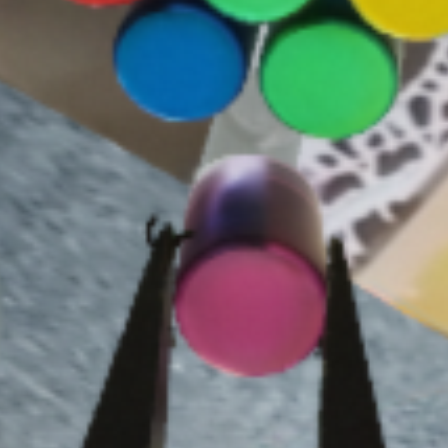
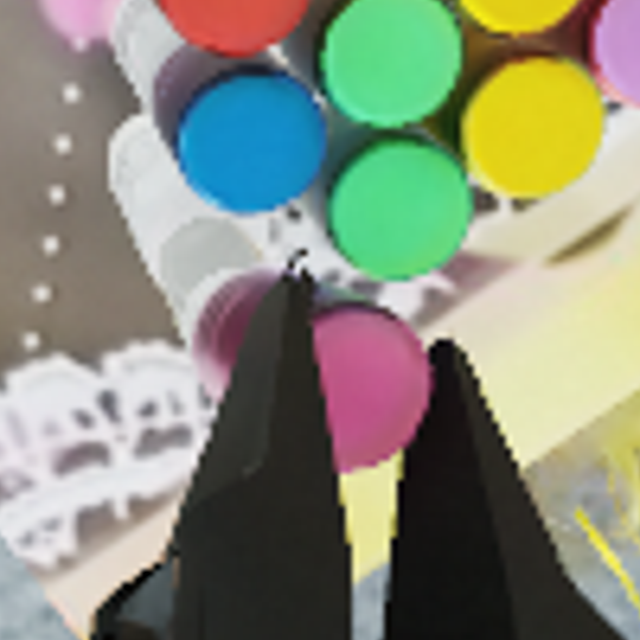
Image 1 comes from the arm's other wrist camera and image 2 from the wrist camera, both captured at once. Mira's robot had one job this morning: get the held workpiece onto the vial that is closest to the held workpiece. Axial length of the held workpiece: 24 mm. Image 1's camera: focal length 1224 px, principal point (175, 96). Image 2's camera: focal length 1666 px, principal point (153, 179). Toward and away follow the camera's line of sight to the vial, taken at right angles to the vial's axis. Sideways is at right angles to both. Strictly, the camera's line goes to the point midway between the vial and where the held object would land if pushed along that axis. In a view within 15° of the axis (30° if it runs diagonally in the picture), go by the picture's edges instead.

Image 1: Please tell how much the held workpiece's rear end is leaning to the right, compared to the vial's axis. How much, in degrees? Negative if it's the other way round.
4

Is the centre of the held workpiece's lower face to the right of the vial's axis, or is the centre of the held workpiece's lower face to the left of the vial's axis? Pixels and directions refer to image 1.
right

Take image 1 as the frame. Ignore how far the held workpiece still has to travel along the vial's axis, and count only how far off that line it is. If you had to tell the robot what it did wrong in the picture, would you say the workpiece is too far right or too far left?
I'd say it's too far right.

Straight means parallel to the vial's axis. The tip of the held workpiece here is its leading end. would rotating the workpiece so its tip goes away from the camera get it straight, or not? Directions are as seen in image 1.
no

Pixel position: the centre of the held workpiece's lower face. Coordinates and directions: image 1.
(253, 217)

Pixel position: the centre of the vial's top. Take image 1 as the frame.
(241, 195)

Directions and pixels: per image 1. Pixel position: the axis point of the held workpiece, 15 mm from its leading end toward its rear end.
(251, 274)

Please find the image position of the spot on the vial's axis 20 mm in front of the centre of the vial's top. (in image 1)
(217, 295)

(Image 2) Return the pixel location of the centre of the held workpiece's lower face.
(265, 340)

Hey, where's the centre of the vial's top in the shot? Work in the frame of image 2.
(237, 321)

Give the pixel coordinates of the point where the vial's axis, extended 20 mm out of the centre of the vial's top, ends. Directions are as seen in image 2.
(271, 386)

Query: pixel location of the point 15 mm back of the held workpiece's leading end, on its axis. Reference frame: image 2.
(320, 370)

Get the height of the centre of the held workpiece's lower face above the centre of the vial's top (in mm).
5.2 mm

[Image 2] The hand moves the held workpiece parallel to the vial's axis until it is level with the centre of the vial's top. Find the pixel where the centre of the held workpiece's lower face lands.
(256, 325)

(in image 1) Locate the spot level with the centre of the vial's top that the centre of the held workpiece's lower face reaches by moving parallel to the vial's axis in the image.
(258, 193)

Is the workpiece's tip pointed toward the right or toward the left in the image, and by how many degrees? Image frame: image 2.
Toward the left, 13°

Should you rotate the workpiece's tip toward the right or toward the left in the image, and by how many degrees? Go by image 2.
Toward the right, 13°
